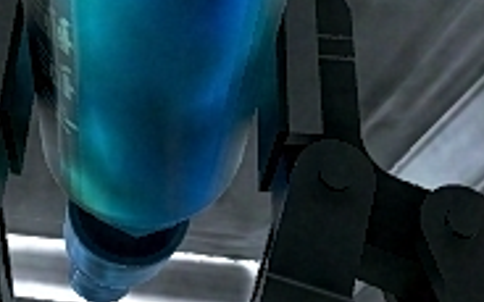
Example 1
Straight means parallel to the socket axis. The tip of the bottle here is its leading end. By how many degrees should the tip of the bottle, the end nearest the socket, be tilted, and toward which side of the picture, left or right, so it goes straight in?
8° to the left

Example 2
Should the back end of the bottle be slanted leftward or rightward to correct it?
It should be slanted rightward.

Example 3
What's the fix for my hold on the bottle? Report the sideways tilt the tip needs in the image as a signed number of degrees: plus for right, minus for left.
-8°

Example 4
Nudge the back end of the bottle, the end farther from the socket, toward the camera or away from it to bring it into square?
Away from it

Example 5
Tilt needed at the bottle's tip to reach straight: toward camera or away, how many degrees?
Toward, 3°
